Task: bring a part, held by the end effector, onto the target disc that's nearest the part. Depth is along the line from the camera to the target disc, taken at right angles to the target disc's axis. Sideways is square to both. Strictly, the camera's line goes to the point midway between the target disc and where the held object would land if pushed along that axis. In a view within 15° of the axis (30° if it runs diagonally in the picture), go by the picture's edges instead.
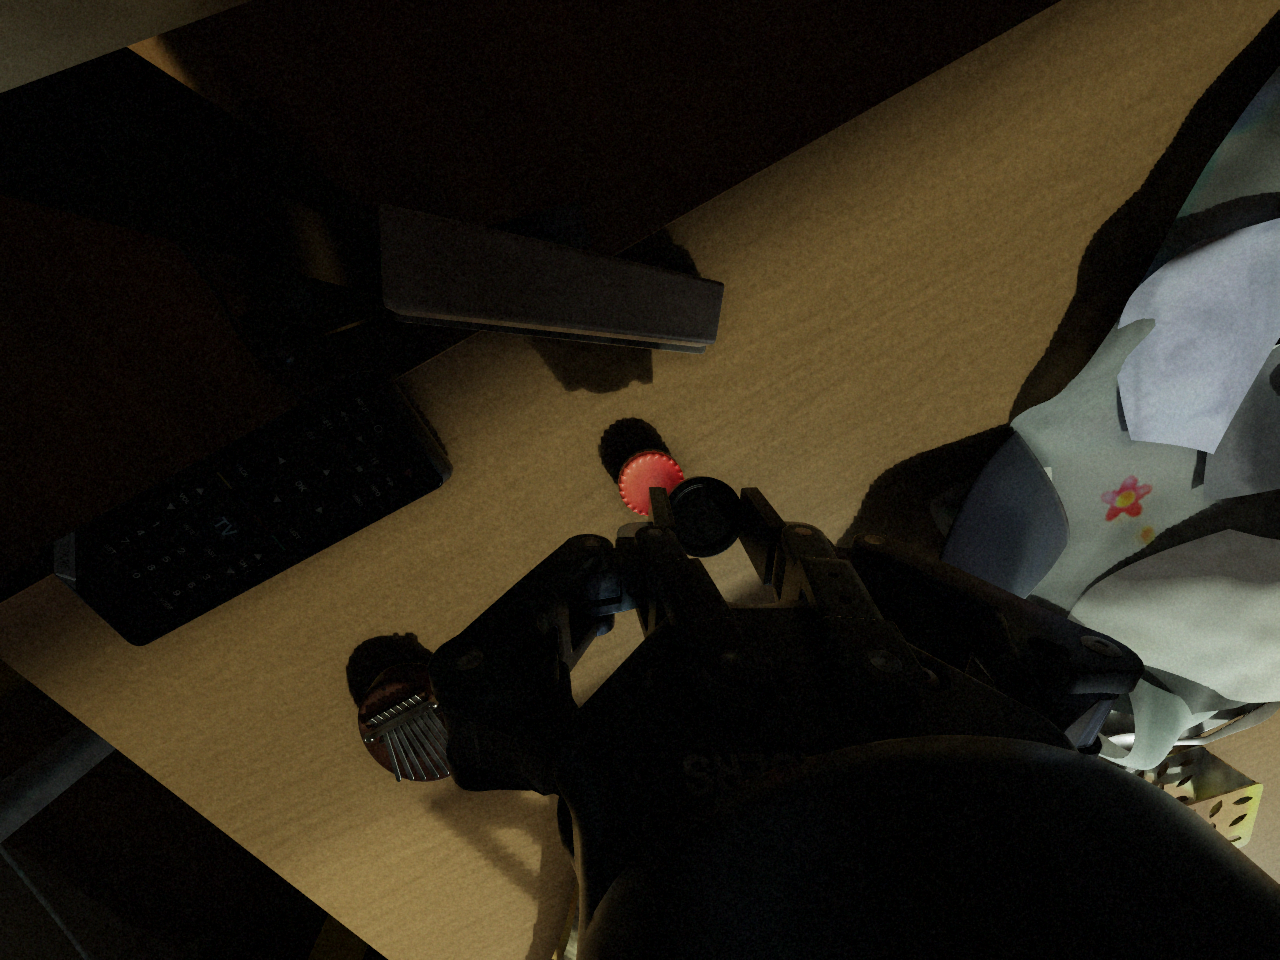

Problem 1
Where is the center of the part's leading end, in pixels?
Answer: [700, 515]

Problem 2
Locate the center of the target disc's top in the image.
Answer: [652, 485]

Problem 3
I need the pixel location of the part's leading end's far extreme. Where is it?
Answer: [719, 548]

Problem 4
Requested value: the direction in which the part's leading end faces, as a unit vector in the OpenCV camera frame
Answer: [-0.04, -0.06, 1.00]

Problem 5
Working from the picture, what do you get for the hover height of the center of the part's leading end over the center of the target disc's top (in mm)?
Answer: 34.2

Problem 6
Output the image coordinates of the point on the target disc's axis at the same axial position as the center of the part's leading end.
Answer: [663, 511]

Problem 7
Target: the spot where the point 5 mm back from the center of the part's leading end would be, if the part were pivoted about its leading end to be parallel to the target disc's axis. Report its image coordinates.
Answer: [703, 519]

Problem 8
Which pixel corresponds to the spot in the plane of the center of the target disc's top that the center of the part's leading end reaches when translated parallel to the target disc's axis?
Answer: [683, 489]

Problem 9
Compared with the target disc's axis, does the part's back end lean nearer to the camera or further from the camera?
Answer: nearer

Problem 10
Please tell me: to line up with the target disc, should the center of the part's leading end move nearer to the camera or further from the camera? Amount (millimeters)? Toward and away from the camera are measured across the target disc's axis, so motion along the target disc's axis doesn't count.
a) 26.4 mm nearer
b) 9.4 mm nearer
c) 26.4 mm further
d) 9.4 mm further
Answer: b

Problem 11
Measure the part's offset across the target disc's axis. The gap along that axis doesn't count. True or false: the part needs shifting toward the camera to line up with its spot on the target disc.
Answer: True
